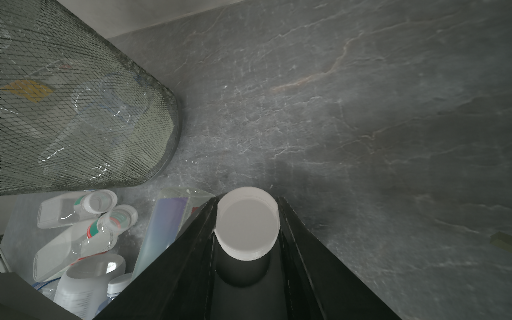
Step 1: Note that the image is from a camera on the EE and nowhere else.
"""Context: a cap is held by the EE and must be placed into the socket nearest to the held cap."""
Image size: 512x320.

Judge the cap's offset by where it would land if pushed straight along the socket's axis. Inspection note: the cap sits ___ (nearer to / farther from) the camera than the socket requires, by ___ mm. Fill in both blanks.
Farther from, 8.0 mm

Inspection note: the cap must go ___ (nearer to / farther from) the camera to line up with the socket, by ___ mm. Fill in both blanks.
Nearer to, 8.0 mm

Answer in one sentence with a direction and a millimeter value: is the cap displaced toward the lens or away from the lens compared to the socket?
It is displaced 8.0 mm away from the lens.

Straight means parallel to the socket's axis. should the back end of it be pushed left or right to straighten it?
right

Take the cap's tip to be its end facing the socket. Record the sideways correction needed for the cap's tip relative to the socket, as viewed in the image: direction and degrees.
Left, 4.6°
